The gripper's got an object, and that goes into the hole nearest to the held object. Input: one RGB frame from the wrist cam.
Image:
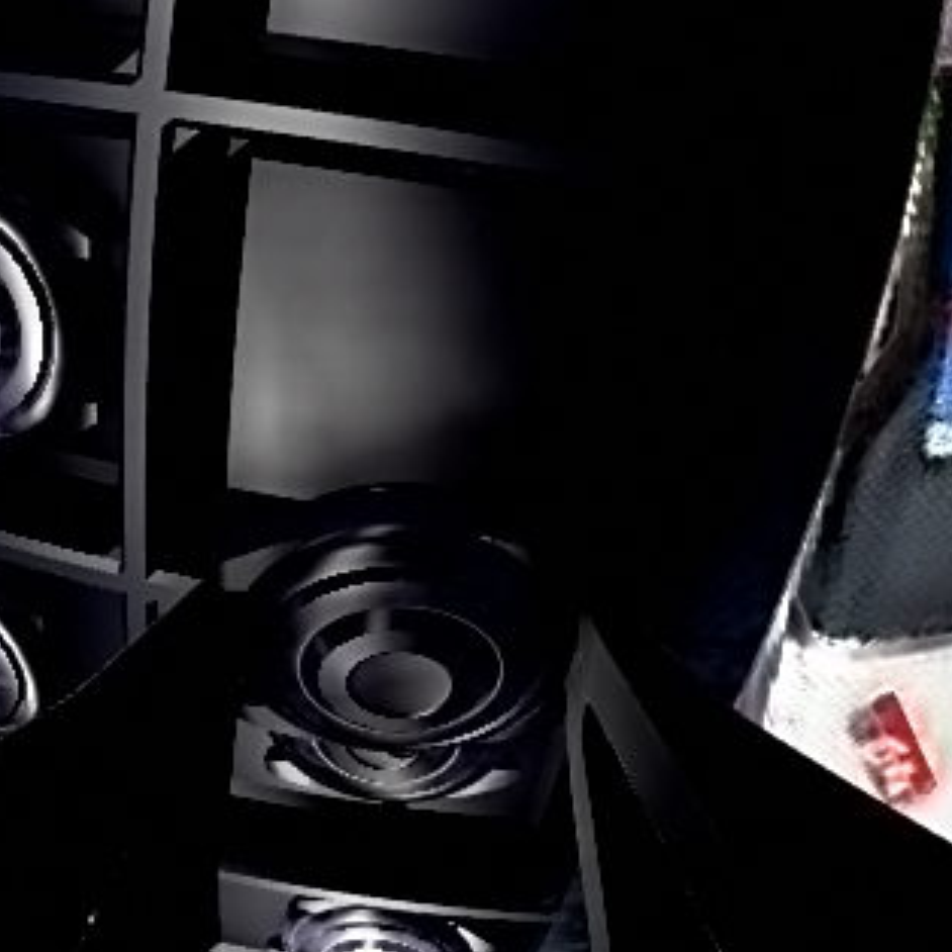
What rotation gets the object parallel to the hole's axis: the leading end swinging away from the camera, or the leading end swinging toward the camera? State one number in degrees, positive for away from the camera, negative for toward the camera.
8

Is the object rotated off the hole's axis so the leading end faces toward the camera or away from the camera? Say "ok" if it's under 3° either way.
toward

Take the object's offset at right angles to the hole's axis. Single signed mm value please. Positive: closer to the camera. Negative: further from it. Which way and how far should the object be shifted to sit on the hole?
21.6

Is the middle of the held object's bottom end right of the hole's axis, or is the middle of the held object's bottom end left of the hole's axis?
left

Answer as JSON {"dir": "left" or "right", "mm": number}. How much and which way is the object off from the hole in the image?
{"dir": "left", "mm": 1.6}

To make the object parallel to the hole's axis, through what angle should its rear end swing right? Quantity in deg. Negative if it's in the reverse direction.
-4

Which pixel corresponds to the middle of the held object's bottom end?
(402, 604)

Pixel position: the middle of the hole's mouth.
(437, 424)

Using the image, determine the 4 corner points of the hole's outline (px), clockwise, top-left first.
(164, 120), (786, 215), (659, 654), (148, 579)

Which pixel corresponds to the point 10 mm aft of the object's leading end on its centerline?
(401, 667)

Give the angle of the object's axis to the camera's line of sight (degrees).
46°

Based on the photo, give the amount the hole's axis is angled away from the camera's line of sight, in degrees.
26°

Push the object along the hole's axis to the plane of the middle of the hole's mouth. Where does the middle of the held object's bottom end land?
(406, 575)

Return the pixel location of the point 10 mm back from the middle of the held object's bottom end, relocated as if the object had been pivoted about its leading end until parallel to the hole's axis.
(395, 658)
